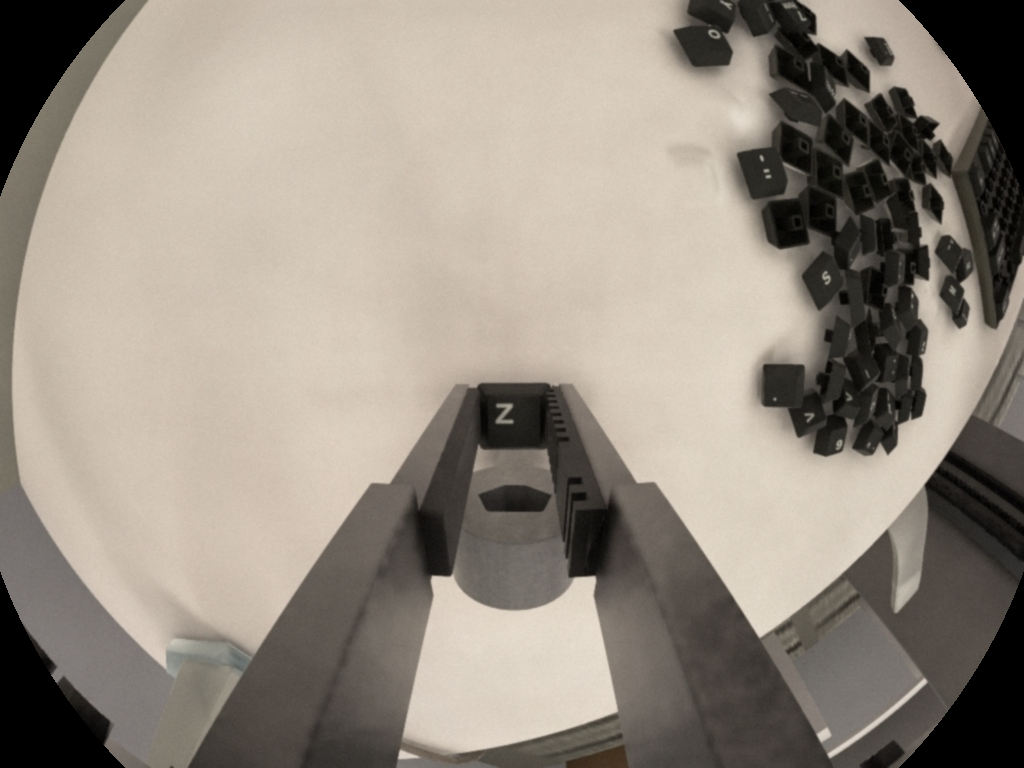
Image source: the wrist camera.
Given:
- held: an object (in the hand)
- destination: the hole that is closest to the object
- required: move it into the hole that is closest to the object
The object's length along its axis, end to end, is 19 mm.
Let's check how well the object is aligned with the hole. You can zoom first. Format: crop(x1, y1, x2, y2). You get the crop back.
crop(430, 340, 610, 520)
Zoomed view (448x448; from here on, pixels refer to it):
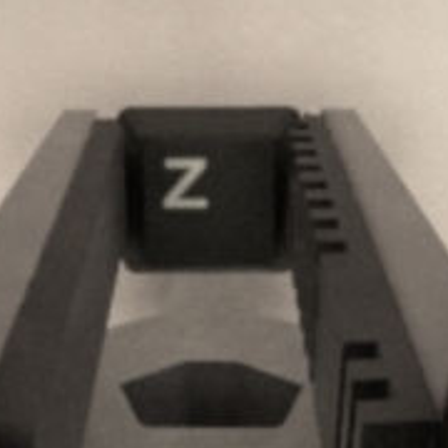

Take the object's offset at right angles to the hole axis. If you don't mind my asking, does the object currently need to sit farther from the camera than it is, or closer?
closer

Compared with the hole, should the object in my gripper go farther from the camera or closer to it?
It should go closer to the camera.
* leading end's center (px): [209, 279]
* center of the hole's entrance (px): [211, 392]
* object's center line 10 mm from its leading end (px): [209, 191]
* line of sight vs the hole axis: 56°
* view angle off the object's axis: 62°

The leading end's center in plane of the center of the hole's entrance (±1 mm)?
no
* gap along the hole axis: 9.9 mm
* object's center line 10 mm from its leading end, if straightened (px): [210, 190]
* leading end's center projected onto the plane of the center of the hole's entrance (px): [209, 359]
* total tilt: 1°
